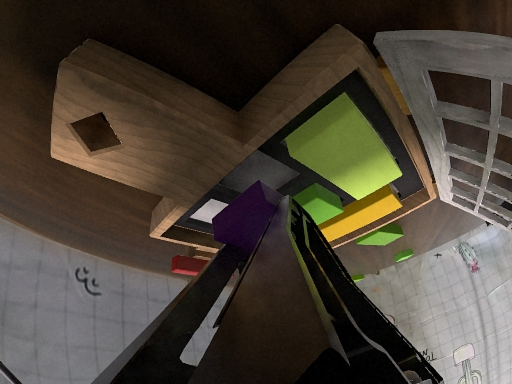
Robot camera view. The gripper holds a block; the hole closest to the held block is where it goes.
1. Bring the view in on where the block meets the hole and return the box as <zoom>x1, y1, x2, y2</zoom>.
<zoom>140, 90, 330, 280</zoom>
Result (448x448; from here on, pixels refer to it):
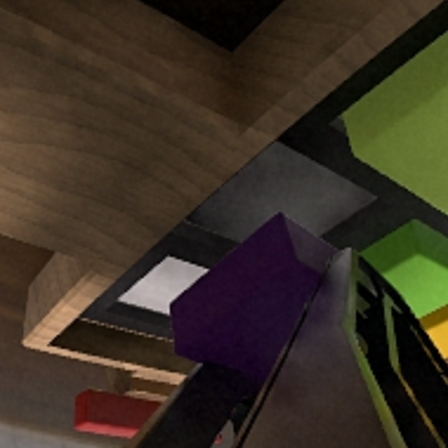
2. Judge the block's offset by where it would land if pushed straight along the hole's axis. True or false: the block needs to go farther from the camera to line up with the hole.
False
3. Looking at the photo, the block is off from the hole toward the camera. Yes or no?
No
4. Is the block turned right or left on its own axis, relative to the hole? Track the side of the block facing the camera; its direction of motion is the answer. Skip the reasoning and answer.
right
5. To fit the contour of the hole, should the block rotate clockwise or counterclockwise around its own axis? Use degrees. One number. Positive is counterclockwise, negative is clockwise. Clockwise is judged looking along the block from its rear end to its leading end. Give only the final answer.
7
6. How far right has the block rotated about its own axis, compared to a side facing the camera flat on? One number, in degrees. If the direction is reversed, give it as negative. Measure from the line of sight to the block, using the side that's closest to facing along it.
-33
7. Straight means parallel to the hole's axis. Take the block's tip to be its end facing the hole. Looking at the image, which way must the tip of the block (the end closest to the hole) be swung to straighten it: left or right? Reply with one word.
right
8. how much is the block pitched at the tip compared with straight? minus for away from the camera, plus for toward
-10°
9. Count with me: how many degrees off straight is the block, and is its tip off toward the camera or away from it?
10 degrees, away from the camera.
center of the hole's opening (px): x=282, y=218
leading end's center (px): x=274, y=287
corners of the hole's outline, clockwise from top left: x=169, y=232, x=275, y=139, x=393, y=205, x=286, y=274
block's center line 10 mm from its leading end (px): x=286, y=333
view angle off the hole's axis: 55 deg
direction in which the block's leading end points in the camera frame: [-0.21, -0.71, 0.68]
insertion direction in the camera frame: [-0.10, -0.83, 0.54]
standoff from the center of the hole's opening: 12.0 mm
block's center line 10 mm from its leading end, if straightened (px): x=280, y=339
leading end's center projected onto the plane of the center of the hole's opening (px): x=267, y=232
